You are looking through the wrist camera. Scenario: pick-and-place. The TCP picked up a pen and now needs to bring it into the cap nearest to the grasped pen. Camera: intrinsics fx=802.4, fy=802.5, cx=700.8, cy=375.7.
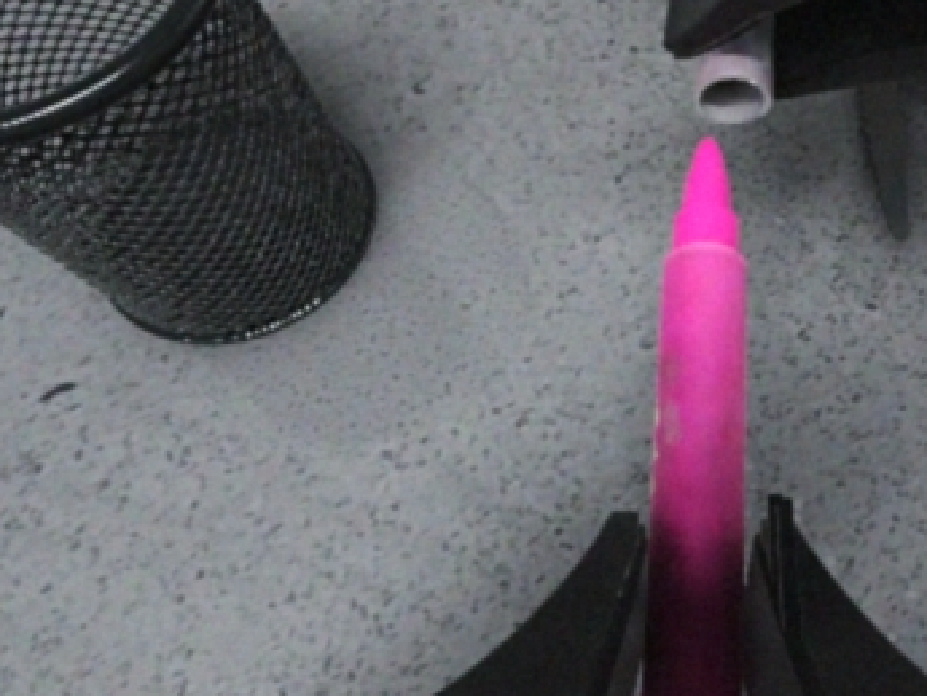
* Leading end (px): [708, 139]
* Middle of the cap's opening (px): [731, 100]
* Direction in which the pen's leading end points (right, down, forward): [0.03, -0.95, 0.31]
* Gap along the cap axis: 9.5 mm
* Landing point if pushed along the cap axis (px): [710, 97]
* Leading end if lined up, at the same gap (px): [731, 142]
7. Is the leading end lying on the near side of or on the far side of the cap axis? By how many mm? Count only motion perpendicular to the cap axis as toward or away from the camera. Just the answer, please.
0.9 mm to the near side
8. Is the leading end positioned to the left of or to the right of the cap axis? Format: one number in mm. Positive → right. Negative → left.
-4.2
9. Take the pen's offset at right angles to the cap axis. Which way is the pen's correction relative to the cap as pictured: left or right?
Right
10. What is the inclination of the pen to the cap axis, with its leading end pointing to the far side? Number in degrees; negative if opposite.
-1
